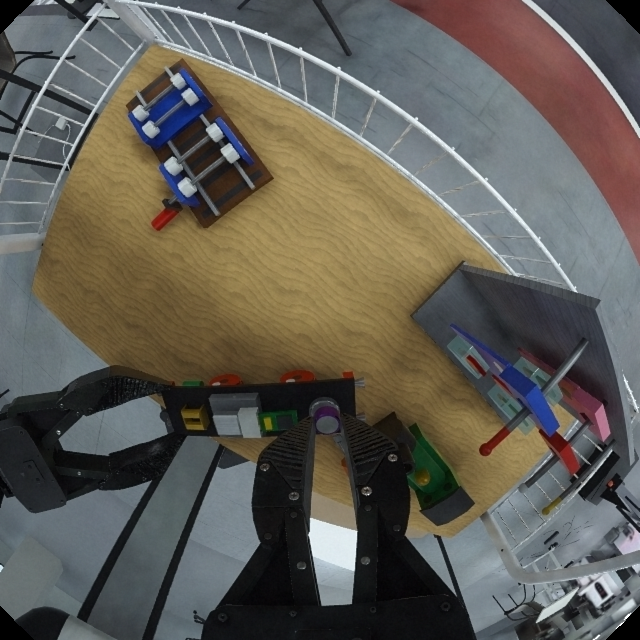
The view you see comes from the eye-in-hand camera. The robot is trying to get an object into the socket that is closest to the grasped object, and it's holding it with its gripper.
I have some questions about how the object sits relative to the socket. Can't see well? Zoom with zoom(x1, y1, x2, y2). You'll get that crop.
zoom(280, 350, 380, 450)
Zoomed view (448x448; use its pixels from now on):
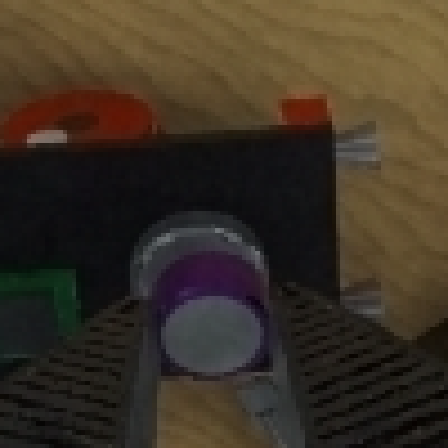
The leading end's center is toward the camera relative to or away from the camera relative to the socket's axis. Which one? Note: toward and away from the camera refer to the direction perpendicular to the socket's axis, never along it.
Toward
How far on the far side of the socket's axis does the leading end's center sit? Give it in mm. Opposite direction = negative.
-8.2
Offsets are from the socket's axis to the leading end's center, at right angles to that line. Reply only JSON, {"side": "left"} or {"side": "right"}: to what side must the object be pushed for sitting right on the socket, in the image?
{"side": "left"}
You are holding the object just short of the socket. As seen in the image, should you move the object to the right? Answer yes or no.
No
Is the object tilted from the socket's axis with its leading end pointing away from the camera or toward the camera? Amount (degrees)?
Toward, 1°
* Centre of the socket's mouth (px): [199, 285]
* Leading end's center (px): [210, 297]
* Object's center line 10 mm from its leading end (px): [212, 336]
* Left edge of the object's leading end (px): [151, 299]
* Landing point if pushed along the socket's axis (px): [207, 244]
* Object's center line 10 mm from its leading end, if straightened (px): [212, 334]
